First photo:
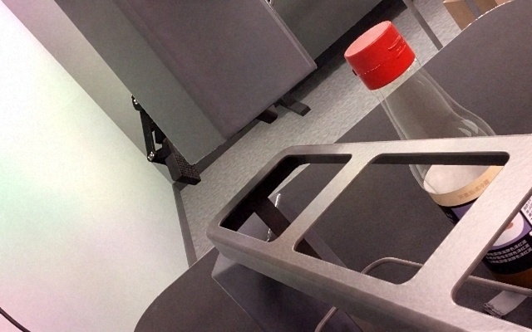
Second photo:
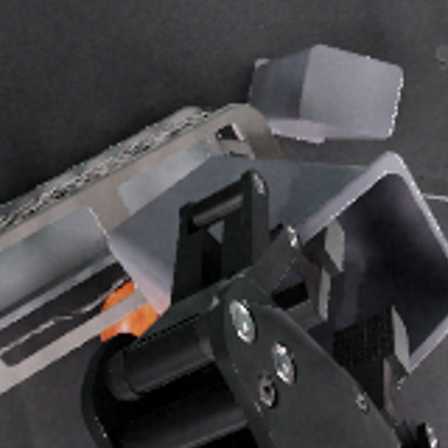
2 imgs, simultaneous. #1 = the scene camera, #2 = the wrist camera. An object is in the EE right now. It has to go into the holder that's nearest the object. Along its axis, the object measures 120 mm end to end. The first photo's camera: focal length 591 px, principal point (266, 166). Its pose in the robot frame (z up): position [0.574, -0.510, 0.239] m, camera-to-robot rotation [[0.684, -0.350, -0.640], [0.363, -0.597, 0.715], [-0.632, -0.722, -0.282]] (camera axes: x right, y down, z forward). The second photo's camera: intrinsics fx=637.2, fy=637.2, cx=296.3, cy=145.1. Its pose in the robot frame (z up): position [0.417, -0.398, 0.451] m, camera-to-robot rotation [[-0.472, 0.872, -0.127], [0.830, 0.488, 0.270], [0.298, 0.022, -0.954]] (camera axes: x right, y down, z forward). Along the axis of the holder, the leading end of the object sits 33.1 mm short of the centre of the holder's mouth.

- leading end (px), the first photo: (250, 120)
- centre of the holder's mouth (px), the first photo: (280, 193)
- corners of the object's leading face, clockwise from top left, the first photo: (188, 168), (263, 107), (323, 63), (232, 138)
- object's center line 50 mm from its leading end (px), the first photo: (164, 11)
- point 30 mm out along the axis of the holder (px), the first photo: (231, 138)
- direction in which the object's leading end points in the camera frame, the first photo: [0.62, 0.78, 0.10]
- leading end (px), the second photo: (192, 233)
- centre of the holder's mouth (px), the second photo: (200, 196)
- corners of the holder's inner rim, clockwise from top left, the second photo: (114, 187), (235, 119), (280, 204), (165, 274)
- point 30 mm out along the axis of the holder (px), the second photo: (212, 203)
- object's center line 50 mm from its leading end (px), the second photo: (240, 255)
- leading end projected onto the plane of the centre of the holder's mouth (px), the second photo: (181, 222)
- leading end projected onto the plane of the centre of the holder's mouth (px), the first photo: (305, 183)

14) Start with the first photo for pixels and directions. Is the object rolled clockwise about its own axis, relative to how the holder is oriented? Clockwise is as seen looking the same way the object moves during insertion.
no

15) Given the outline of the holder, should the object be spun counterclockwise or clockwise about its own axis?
clockwise

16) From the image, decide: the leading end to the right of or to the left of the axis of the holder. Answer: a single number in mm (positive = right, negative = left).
10

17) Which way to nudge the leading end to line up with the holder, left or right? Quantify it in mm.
left, 10 mm

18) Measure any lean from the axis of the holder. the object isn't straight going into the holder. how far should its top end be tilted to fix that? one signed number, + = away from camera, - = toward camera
-11°

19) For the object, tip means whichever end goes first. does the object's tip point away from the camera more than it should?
no

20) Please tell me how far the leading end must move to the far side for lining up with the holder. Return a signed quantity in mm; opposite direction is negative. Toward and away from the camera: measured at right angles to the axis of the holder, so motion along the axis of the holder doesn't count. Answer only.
11

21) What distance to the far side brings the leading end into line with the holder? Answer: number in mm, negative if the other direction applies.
11
